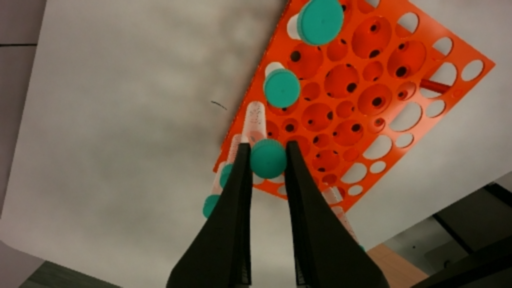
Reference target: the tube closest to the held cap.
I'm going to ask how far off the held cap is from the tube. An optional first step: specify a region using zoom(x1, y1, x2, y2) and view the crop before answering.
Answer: zoom(210, 80, 310, 180)
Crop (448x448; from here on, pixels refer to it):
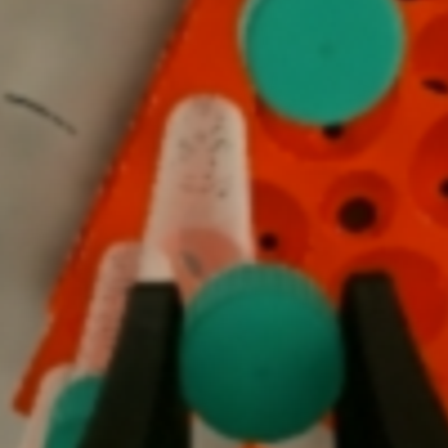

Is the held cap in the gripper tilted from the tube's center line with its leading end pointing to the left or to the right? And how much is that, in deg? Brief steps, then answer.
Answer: Leading end at (259,339)
10 mm back along its center line: (260,370)
If it were straight, that would be at (262,383)
The difference has a component of 2.1 px to the left
At about 8.3 px/mm, that's 2.1 / 8.3 = 0.3 mm
Its rear end leans asin(0.3 / 10) = 2° that way, so its leading end points to the right
Final answer: Right, 2°

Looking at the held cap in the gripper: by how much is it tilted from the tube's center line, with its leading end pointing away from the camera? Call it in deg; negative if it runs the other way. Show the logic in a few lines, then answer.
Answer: If it were straight, the held cap would be seen about 32° from end-on
It's seen about 22° from end-on
Its rear end leans 32 - 22 = 10° nearer to the camera, so its leading end points further from the camera
Final answer: 10

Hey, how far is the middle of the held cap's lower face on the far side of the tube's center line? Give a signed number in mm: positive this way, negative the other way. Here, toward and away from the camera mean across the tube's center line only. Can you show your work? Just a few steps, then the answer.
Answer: Leading end at (259,339), tube at (196,275)
Gap along the axis ≈ 14.3 mm
Pushed straight on, it lands at (256,286)
Its miss has a component of 11.4 px further from the camera
Scale that way ≈ 6.06 px/mm
Offset = 11.4 / 6.06 = 1.9 mm
Final answer: 1.9

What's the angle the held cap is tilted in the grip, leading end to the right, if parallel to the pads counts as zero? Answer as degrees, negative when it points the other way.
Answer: 0

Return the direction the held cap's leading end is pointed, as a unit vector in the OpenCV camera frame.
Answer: [0.05, -0.31, 0.95]

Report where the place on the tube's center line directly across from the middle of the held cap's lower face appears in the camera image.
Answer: (193,327)
